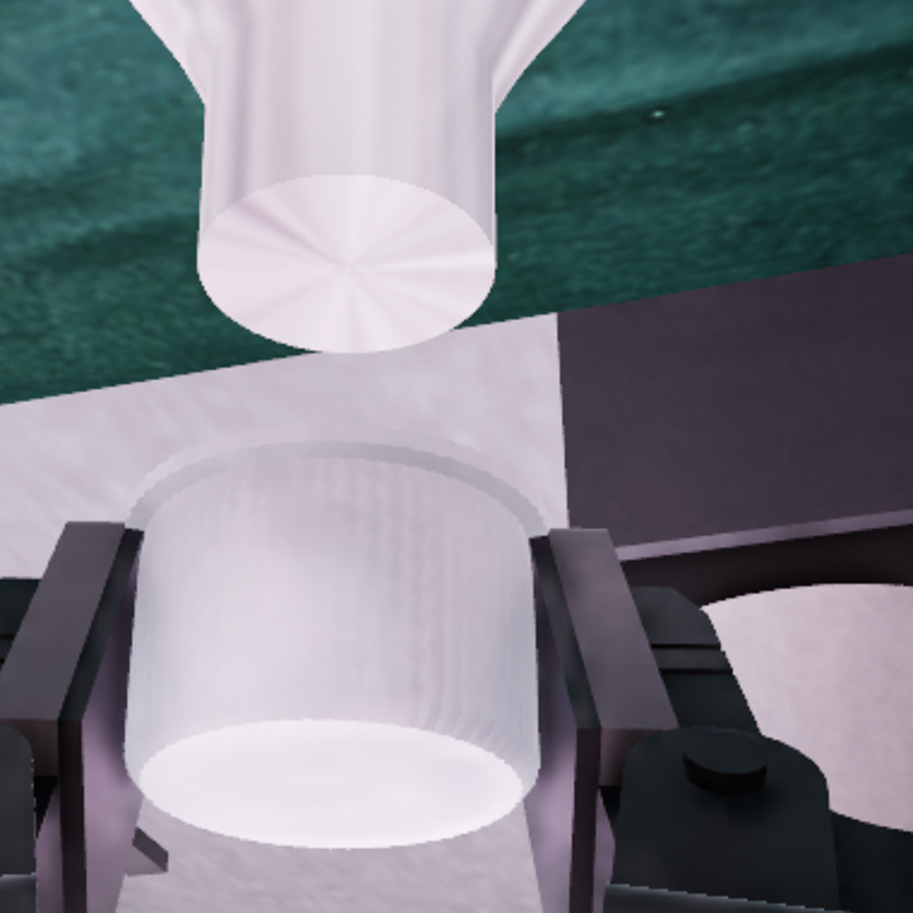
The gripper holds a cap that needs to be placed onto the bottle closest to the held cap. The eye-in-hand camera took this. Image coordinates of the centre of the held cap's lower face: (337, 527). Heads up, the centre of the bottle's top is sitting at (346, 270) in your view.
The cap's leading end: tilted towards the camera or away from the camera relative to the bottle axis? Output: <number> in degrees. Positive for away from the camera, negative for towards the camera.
-1.4
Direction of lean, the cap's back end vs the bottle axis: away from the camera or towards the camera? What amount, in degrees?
1.4 degrees away
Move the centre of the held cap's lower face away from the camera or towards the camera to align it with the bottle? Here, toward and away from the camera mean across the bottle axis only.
towards
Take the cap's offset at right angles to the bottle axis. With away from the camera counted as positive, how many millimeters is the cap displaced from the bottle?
4.8 mm
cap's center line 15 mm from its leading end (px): (332, 701)
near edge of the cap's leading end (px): (339, 422)
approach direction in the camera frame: [0.03, -0.81, 0.58]
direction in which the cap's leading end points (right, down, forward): [0.03, -0.83, 0.56]
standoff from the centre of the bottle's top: 22.6 mm
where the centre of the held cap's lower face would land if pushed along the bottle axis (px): (342, 302)
